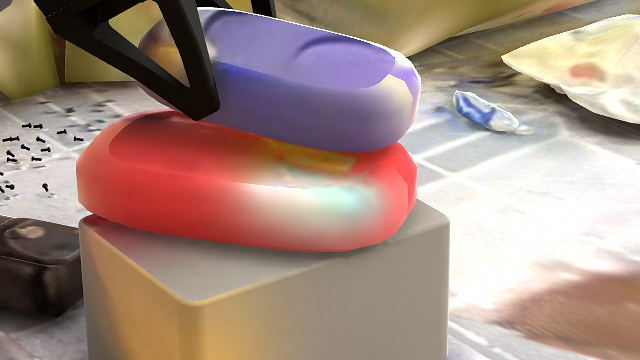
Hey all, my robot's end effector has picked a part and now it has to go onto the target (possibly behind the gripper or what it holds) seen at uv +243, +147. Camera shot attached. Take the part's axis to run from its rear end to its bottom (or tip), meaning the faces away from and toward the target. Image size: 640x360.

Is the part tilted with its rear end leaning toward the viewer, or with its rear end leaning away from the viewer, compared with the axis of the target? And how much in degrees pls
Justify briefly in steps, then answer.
If it were straight, the part would be seen about 67° from end-on
It's seen about 64° from end-on
Its rear end leans 67 - 64 = 3° toward the viewer, so its bottom points away from the viewer
So: toward, 3°

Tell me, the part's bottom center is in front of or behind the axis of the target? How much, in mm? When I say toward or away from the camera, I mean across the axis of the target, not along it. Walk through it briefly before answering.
Bottom at (273, 104), target at (243, 147)
Gap along the axis ≈ 10.9 mm
Pushed straight on, it lands at (273, 125)
Its miss has a component of 21.1 px away from the viewer
Scale that way ≈ 0.88 px/mm
Offset = 21.1 / 0.88 = 24.0 mm
So: behind, 24.0 mm

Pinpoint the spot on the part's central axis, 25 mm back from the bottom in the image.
(278, 54)

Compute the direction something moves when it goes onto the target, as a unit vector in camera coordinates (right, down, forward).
[0.01, 0.91, 0.42]

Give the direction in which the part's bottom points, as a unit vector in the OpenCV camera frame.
[-0.10, 0.88, 0.47]

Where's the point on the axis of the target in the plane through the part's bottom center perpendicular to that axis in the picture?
(242, 125)

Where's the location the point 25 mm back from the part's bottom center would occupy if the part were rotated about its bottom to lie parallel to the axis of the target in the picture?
(272, 53)
